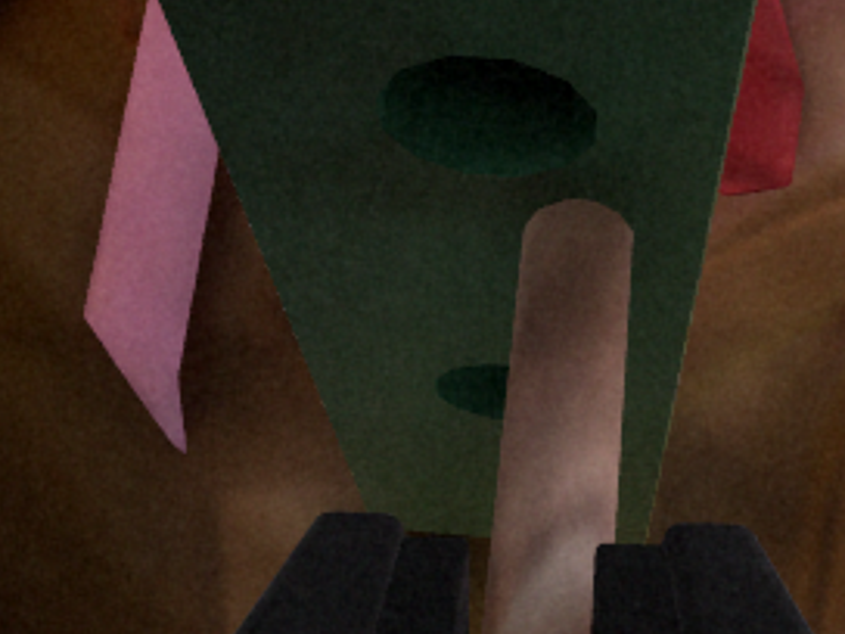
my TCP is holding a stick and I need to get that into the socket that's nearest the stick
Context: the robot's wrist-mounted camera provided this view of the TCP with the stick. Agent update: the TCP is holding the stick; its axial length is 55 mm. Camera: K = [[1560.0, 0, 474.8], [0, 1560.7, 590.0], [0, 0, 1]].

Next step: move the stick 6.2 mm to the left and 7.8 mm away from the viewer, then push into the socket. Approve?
Not yet. That move goes the wrong way. Tilt the stick's rear end 15 degrees away from the viewer, pivoting on its leading end. Shift the stick 6.2 mm to the left and 7.8 mm toward the viewer. Then guide it straight in.
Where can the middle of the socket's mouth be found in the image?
(486, 120)
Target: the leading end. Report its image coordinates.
(578, 231)
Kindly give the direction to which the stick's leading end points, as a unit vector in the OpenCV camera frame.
[0.09, -0.87, 0.49]
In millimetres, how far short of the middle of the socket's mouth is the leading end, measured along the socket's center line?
2.4 mm
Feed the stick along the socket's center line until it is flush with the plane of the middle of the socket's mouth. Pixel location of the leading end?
(582, 196)
